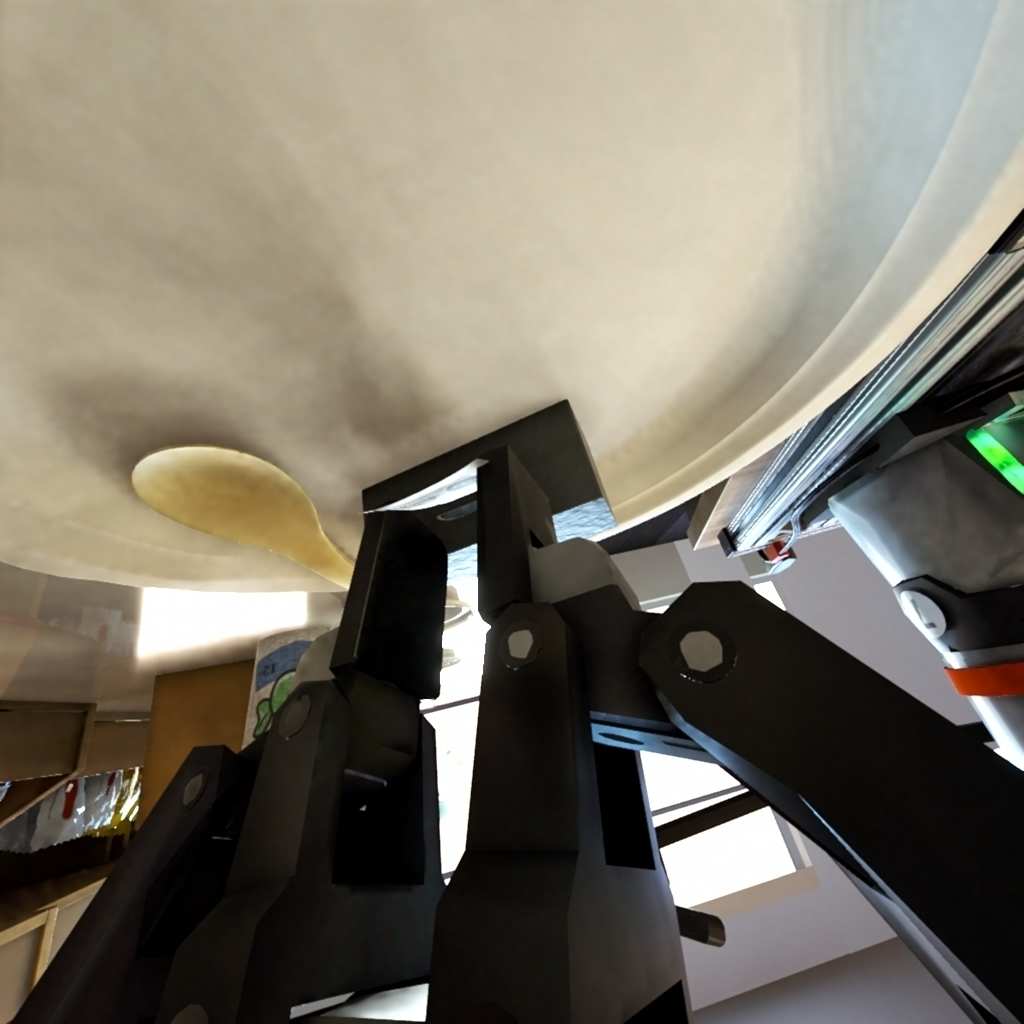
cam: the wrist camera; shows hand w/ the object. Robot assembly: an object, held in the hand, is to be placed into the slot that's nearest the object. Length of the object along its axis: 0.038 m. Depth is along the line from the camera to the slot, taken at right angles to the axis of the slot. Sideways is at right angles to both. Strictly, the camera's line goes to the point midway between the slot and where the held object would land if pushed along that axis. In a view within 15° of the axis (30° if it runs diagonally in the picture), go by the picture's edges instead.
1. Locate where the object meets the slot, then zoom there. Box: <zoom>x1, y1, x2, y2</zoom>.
<zoom>380, 280, 630, 530</zoom>
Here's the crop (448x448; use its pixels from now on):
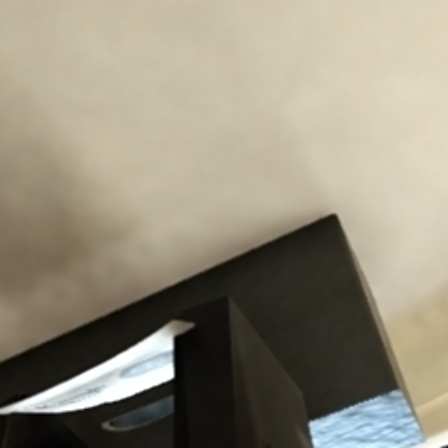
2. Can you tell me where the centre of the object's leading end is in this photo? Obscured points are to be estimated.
x=180, y=371
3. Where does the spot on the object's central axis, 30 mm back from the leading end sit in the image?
x=96, y=375
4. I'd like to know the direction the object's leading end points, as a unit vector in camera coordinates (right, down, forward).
[0.24, -0.08, 0.97]
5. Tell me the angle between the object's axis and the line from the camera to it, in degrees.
19°
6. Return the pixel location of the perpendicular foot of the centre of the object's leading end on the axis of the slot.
x=157, y=383
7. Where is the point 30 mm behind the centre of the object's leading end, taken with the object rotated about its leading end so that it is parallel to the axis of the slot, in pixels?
x=68, y=276
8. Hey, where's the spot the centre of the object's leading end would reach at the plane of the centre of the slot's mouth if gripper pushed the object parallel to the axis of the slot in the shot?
x=201, y=389
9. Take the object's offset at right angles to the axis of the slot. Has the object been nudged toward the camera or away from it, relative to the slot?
Toward it
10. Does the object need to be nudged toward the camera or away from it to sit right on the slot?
Away from it
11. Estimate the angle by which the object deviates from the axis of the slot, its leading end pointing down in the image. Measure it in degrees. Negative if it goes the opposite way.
-13
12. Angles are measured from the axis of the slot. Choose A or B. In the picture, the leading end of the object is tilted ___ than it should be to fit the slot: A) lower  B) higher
B
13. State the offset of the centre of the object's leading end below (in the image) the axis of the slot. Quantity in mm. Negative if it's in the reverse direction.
-3.7
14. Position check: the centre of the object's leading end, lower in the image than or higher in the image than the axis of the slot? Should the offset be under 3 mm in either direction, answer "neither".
higher
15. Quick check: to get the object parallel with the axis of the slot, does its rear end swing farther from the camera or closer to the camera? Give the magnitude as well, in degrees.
farther, 21°
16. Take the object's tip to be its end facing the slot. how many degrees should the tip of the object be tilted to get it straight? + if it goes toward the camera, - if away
+21°
